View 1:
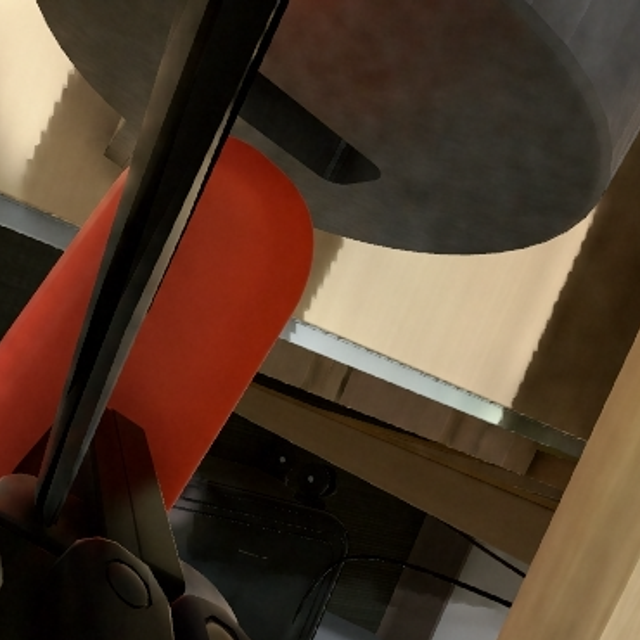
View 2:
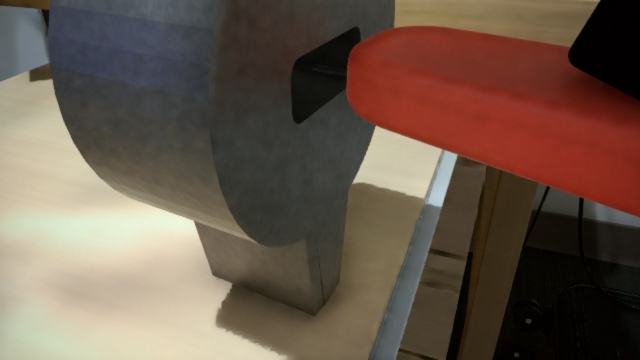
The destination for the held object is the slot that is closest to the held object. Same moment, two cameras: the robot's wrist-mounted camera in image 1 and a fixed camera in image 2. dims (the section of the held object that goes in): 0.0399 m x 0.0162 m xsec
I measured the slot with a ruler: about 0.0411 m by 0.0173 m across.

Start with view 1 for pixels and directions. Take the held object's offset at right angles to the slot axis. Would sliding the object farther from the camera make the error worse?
No

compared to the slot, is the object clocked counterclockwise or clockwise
counterclockwise

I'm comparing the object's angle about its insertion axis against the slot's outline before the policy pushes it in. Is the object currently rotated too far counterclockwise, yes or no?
Yes.

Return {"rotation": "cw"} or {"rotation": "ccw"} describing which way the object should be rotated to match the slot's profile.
{"rotation": "cw"}

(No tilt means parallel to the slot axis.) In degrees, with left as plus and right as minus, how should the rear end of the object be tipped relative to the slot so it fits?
-7°
